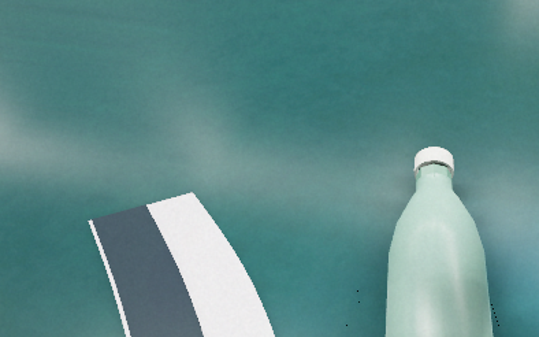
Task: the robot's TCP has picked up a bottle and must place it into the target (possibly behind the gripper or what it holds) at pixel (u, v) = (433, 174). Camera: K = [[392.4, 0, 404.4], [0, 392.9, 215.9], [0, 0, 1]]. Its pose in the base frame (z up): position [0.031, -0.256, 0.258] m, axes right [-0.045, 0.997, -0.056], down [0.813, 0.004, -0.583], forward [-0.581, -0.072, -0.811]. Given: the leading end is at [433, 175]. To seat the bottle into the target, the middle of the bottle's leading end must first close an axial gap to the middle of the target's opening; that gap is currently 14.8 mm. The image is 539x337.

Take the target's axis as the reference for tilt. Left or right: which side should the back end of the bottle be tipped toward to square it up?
Left

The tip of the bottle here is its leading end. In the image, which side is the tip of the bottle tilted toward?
Left

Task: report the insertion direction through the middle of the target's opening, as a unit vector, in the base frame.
[-1.00, 0.00, 0.00]

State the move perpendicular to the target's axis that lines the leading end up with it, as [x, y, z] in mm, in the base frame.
[0.0, 0.2, -15.5]

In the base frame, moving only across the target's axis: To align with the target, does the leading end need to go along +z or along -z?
-z

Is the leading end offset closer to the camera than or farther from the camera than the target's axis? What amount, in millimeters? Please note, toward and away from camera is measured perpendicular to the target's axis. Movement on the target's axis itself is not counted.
15 mm closer

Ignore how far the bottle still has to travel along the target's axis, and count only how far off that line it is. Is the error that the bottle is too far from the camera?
No

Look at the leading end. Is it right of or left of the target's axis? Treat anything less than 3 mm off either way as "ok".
ok

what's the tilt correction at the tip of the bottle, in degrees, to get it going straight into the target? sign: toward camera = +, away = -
-4.2°

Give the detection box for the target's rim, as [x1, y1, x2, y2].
[416, 162, 450, 185]

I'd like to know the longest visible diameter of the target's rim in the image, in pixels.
34

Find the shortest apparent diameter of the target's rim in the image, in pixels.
23

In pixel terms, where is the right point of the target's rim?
[451, 173]

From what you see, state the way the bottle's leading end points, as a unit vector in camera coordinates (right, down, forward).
[0.01, -0.85, 0.52]

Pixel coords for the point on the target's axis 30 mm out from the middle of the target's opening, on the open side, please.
[433, 205]

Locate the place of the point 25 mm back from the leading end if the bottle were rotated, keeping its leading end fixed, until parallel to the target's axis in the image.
[433, 202]

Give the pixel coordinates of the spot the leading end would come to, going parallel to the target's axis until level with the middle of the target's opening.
[433, 159]
